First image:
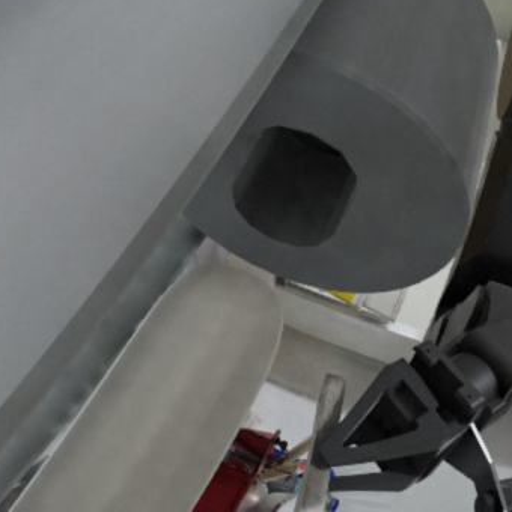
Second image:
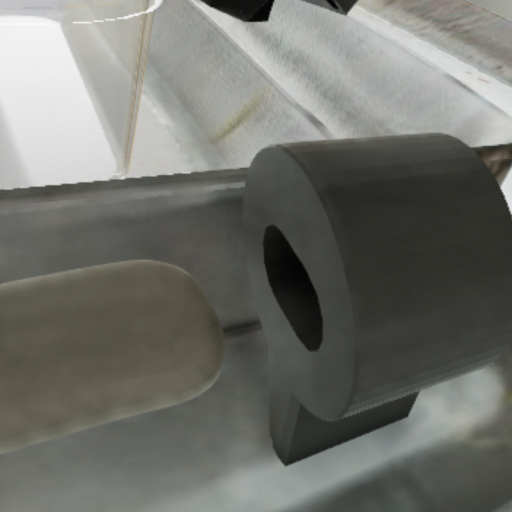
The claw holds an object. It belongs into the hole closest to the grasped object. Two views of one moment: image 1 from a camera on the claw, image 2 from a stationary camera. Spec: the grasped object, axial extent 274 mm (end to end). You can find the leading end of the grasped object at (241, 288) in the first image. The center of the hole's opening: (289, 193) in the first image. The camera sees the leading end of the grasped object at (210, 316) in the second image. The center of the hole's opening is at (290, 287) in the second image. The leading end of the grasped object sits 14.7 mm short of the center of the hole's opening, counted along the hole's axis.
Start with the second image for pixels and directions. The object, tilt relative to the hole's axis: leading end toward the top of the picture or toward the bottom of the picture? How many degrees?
2 degrees up
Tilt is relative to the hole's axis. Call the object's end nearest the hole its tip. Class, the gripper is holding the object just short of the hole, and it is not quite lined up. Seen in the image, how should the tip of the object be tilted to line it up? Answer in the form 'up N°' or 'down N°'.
down 2°
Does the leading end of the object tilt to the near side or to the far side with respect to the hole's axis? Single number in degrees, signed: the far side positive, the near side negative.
1
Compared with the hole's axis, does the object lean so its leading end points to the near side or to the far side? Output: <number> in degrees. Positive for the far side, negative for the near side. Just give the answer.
1
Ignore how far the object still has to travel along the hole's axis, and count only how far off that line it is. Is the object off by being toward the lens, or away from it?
Toward the lens, 2 mm.
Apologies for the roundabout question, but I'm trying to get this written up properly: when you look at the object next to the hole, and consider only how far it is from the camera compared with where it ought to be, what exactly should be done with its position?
Move it farther from the camera
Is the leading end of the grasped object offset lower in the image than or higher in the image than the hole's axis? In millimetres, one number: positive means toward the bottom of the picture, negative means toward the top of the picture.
2
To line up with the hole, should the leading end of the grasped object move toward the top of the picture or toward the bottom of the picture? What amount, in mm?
2 mm up
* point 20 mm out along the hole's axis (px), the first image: (225, 314)
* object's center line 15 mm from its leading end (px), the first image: (184, 387)
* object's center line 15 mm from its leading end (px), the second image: (108, 343)
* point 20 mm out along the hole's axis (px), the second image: (171, 312)
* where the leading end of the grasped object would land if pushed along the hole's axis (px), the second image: (297, 297)
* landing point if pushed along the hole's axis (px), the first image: (285, 203)
